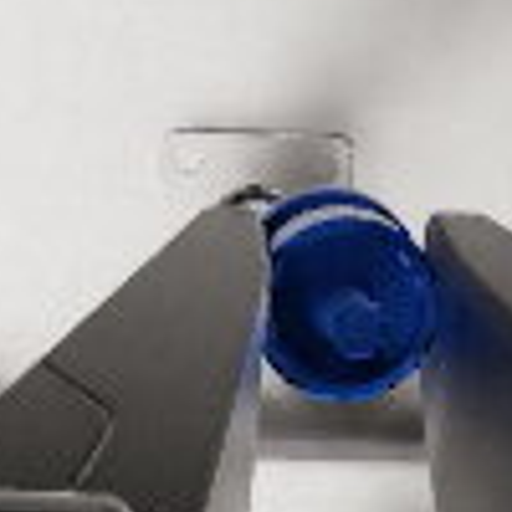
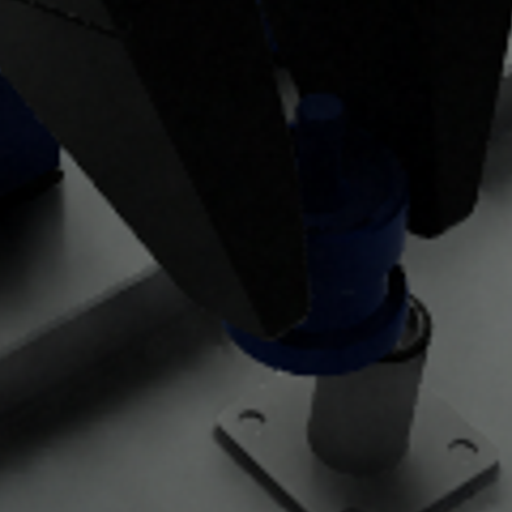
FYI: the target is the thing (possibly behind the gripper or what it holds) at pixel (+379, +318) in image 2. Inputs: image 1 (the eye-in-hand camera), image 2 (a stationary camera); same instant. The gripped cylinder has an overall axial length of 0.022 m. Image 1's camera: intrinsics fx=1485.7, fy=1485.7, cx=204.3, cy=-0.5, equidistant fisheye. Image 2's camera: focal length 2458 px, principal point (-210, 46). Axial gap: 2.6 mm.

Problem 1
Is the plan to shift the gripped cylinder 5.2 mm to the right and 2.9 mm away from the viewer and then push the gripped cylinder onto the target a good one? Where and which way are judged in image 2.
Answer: Not yet. Tilt the gripped cylinder's rear end 4.5° to the right, pivoting on its leading end. Then make that move, and slide it straight on.

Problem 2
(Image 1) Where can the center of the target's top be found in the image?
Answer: (257, 243)

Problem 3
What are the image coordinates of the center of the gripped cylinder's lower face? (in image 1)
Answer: (326, 274)

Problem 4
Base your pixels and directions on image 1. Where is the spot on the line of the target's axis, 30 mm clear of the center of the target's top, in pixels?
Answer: (266, 282)

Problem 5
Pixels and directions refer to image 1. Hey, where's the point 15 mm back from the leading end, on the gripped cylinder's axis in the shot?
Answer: (347, 311)

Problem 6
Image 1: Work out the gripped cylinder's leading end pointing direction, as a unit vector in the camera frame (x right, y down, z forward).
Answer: [-0.02, 0.01, 1.00]

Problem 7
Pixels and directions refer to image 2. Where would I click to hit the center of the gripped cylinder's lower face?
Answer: (312, 311)

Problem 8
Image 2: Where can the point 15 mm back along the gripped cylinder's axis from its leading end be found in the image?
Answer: (318, 175)

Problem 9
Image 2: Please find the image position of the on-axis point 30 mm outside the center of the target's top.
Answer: (431, 45)

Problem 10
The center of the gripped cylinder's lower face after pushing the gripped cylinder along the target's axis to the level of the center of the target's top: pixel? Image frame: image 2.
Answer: (309, 332)

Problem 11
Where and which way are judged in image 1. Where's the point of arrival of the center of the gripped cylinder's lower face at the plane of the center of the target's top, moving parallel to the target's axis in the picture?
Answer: (324, 271)
